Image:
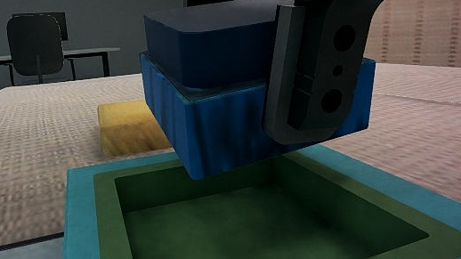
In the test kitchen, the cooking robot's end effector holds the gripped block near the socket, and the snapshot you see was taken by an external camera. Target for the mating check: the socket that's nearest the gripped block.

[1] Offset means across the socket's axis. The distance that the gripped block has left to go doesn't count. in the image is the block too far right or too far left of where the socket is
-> too far right

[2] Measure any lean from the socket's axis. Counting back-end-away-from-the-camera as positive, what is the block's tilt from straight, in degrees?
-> -11 degrees

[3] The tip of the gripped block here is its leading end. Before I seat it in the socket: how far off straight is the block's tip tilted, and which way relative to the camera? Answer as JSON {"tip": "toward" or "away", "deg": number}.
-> {"tip": "away", "deg": 11}

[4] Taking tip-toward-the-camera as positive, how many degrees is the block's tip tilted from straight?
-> -11 degrees

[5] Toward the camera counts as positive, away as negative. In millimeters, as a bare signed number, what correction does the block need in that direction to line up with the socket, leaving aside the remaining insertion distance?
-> 37.9

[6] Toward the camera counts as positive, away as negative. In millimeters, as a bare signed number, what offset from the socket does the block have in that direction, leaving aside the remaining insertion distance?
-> -37.9
